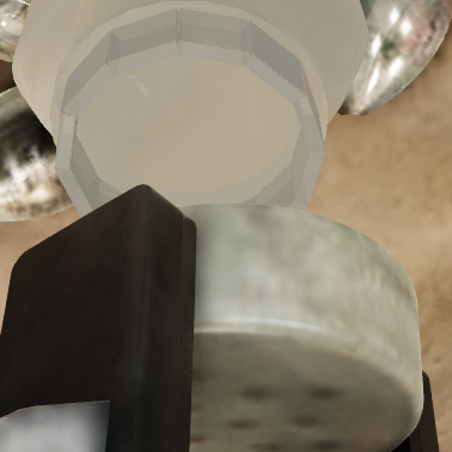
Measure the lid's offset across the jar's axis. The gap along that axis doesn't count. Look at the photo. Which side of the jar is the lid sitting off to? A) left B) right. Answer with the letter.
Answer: B
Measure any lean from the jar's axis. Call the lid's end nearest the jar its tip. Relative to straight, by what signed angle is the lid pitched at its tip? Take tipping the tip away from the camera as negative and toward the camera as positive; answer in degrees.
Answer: +15°
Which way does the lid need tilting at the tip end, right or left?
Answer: Left
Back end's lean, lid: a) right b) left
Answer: b
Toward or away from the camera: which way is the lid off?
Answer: Away from the camera
